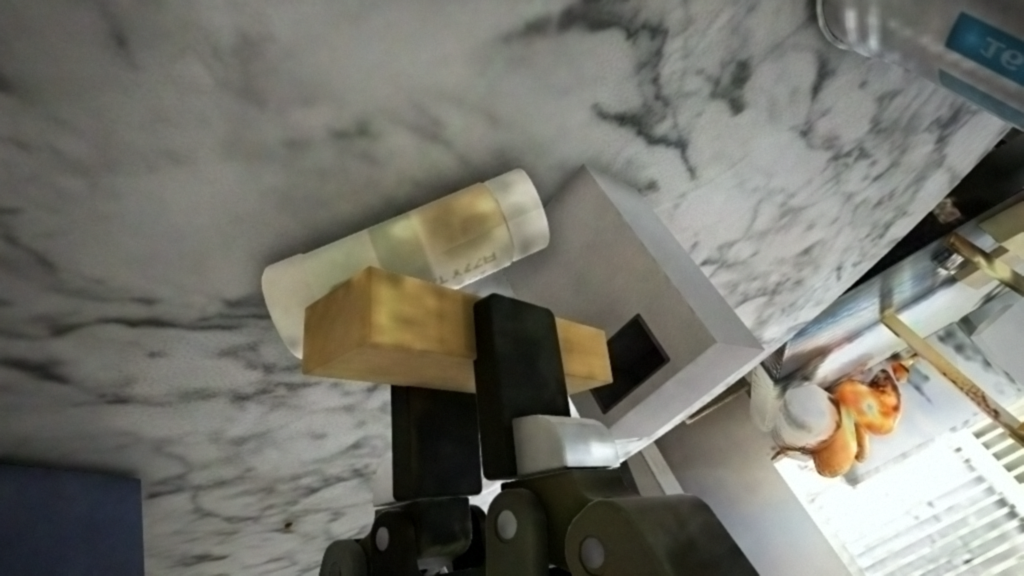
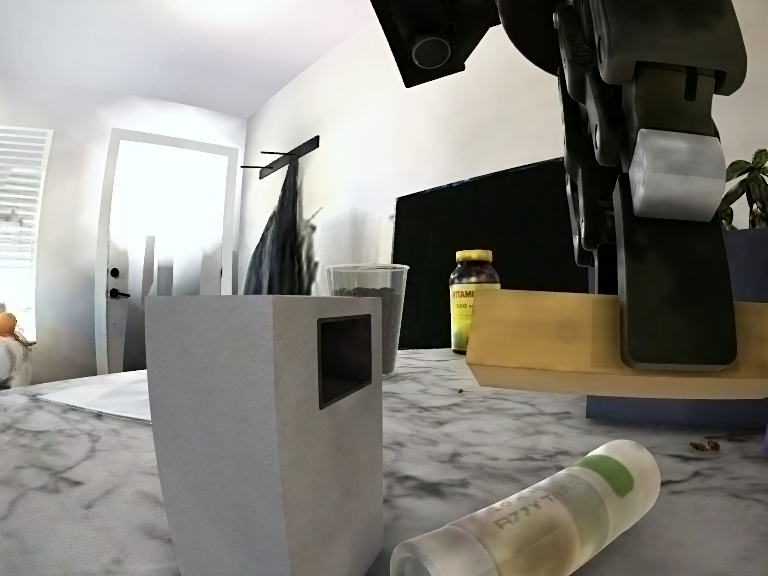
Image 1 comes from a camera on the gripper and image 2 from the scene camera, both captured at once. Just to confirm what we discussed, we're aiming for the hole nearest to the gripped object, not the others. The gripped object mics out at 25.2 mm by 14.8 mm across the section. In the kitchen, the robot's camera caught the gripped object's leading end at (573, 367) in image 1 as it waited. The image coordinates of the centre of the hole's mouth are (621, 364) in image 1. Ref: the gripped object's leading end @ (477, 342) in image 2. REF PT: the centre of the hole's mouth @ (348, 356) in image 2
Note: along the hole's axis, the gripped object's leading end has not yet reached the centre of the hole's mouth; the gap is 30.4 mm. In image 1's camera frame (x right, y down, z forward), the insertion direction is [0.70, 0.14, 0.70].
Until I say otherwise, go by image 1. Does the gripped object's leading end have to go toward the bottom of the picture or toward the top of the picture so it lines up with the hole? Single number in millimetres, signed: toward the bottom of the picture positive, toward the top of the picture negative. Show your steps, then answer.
Leading end at (573, 367), hole at (621, 364)
Gap along the axis ≈ 30.4 mm
Pushed straight in, it lands at (632, 370)
Its miss has a component of 5.6 px toward the bottom of the picture
Scale that way ≈ 3.1 px/mm
Offset = 5.6 / 3.1 = 1.8 mm
=> -1.8

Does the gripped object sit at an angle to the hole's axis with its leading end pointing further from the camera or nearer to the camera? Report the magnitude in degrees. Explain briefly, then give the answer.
If it were straight, the gripped object would be seen about 38° from end-on
It's seen about 39° from end-on
Its back end leans 39 - 38 = 1° further from the camera, so its leading end points nearer to the camera
=> Nearer, 1°

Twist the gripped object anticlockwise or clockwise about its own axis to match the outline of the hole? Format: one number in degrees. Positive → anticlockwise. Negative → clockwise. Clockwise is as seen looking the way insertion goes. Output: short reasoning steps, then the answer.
Across its leading end, its midline runs from (569, 342) to (577, 393)
Matched to the hole, that would run from (563, 346) to (584, 389)
So it's rolled about 21° clockwise
=> 21

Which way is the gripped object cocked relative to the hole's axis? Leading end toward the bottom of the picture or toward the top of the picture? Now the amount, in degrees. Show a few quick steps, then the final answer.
Leading end at (573, 367)
50 mm back along its center line: (433, 341)
If it were straight, that would be at (432, 359)
The difference has a component of 18.2 px toward the top of the picture
At about 4.54 px/mm, that's 18.2 / 4.54 = 4.0 mm
Its back end leans asin(4.0 / 50) = 5° that way, so its leading end points toward the bottom of the picture
=> Down, 5°

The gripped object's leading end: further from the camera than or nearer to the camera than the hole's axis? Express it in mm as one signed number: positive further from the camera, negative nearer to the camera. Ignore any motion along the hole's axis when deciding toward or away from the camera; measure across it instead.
-4.3

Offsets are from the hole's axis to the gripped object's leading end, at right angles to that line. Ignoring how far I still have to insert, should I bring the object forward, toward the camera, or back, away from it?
I should bring it back.
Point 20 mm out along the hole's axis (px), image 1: (583, 361)
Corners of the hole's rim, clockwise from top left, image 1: (581, 367), (636, 317), (665, 360), (605, 410)
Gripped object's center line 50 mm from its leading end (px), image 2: (702, 355)
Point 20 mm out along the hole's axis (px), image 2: (431, 359)
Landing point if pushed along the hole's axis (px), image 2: (344, 339)

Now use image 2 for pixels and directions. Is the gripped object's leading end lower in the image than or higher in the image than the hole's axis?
Higher
